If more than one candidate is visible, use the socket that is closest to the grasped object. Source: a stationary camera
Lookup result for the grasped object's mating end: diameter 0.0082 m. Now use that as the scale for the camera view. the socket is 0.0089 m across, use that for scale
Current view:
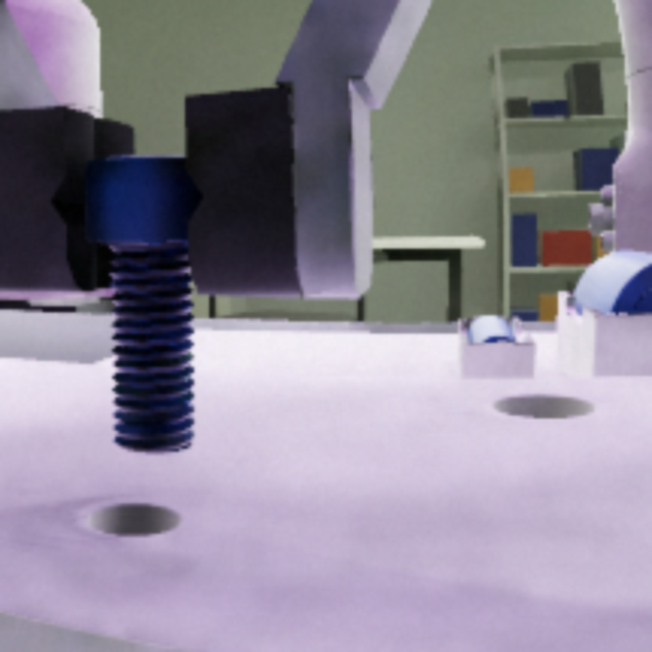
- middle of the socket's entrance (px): (134, 518)
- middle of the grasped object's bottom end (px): (153, 443)
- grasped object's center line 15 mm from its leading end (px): (154, 294)
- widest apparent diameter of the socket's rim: 93 px
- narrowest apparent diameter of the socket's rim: 31 px
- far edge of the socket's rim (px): (134, 503)
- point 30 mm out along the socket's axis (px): (134, 206)
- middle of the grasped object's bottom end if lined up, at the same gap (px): (135, 454)
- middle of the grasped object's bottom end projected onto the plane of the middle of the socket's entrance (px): (152, 504)
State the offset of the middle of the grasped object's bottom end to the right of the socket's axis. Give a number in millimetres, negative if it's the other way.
1.8
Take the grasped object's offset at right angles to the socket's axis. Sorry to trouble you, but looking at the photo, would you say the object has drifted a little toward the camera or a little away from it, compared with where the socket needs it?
away
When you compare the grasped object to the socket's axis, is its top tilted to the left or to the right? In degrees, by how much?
0.1° right
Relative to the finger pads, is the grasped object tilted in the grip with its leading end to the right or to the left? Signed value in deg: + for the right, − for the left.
-0.3
